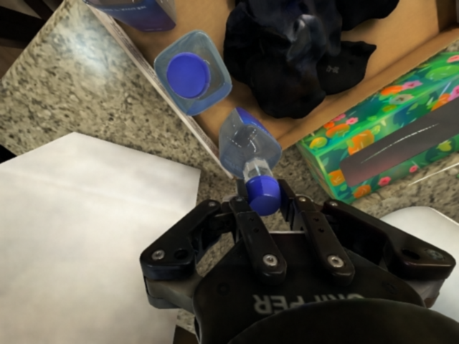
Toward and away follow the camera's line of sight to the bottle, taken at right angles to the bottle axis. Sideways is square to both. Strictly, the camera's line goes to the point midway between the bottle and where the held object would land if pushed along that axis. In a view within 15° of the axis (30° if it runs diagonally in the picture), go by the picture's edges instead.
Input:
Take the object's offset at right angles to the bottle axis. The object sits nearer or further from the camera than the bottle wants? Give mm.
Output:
Further, 7.2 mm.
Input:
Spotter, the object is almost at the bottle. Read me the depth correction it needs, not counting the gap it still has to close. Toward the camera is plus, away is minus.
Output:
+7.2 mm
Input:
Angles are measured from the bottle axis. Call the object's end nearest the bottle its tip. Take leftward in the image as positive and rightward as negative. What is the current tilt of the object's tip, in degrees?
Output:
-5°
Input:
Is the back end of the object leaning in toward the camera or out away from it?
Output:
away
